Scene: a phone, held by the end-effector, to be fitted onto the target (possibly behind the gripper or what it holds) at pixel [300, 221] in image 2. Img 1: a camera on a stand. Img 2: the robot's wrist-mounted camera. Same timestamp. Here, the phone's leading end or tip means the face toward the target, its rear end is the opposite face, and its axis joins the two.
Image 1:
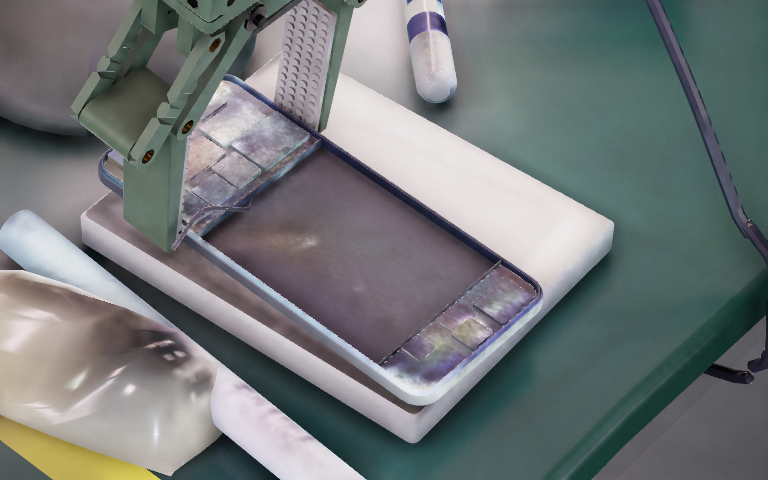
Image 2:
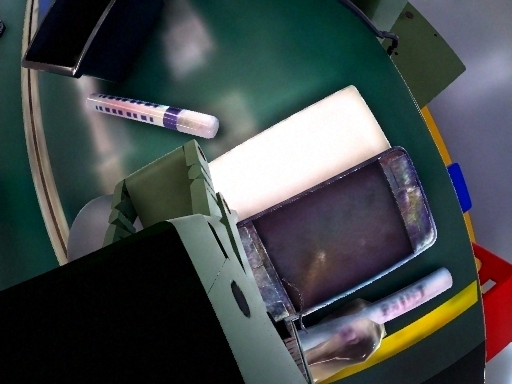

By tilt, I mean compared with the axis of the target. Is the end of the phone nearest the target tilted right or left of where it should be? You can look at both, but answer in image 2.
left
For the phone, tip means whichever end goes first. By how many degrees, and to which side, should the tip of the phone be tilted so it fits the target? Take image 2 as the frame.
2° to the right
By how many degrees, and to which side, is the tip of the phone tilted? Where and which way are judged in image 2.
2° to the left
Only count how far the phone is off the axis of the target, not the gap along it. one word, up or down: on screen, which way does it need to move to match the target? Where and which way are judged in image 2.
up
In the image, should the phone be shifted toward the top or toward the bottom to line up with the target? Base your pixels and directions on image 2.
Toward the top
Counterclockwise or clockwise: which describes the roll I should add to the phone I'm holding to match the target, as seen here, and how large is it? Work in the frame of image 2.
Counterclockwise, 3°.
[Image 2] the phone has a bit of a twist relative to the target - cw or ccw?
cw
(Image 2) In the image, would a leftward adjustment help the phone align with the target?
Yes
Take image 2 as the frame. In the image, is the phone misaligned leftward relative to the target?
No
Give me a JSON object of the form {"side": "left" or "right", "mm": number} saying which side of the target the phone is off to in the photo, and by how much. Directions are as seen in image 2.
{"side": "right", "mm": 10.3}
